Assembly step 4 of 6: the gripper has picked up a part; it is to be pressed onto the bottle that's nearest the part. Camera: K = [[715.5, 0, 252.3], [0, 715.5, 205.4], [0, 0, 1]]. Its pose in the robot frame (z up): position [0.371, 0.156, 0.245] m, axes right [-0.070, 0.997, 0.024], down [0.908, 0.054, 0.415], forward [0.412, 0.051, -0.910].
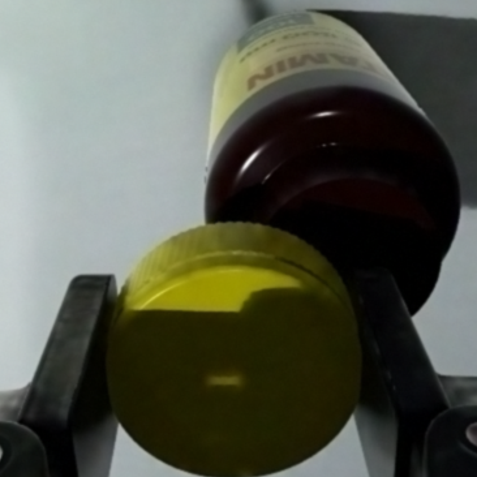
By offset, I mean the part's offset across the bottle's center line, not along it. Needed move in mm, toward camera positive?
6.1 mm

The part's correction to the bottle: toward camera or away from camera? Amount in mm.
Toward camera, 6.1 mm.

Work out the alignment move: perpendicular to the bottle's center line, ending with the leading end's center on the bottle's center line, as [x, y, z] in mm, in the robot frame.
[-10.2, 18.8, 0.0]

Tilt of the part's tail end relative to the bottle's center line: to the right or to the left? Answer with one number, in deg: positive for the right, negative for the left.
0.8

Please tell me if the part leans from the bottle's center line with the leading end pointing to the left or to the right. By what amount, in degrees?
0.8° left

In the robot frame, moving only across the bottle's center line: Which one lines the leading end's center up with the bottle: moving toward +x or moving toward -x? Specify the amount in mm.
10.2 mm -x

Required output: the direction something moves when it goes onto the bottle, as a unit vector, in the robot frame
[0.00, 0.00, -1.00]

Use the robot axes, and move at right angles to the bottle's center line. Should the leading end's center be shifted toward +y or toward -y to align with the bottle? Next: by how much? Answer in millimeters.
18.8 mm +y

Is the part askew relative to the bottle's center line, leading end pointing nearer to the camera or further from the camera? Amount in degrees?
0.8° further

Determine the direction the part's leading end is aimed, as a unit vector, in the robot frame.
[0.02, -0.01, -1.00]

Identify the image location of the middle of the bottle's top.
(348, 265)

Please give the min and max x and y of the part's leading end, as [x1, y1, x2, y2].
[114, 221, 353, 423]

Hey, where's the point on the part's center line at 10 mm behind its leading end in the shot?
(234, 364)

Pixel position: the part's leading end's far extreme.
(250, 422)

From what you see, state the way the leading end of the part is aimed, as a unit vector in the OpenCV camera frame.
[-0.04, -0.40, 0.92]

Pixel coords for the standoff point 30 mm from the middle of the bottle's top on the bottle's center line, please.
(380, 376)

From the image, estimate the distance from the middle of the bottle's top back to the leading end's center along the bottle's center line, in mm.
5.5

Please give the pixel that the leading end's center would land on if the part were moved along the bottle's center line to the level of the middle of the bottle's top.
(234, 311)
